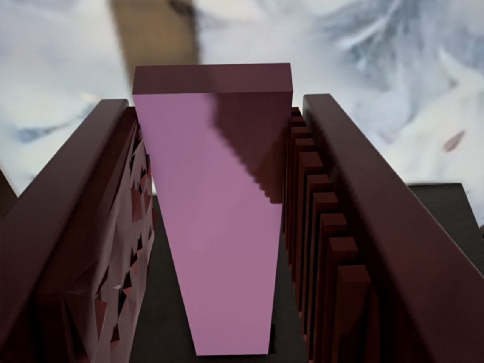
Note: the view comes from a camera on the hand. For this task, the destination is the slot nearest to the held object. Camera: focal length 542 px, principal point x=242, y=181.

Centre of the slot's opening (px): x=235, y=340
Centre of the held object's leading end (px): x=232, y=345
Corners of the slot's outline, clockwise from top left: x=195, y=327, x=274, y=324, x=277, y=353, x=194, y=357
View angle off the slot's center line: 24°
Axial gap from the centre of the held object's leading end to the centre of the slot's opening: 5.4 mm
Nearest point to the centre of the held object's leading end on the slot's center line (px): x=235, y=332
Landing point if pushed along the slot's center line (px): x=232, y=353
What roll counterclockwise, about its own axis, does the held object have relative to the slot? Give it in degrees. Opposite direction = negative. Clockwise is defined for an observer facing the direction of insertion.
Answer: -1
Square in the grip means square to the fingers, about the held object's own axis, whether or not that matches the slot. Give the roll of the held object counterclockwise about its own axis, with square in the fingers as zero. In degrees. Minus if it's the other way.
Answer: -1
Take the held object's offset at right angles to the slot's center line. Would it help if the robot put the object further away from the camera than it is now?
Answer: Yes
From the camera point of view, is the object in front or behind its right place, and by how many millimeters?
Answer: In front, 3.9 mm
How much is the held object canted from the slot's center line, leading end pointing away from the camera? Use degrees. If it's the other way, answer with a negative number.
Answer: +5
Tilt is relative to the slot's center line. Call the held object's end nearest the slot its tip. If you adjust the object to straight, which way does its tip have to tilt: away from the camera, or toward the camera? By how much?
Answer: Toward the camera, 5 degrees
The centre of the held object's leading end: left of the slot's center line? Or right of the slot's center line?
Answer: Left
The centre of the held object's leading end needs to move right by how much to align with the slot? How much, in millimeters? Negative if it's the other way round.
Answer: +1.0
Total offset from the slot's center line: 4.0 mm
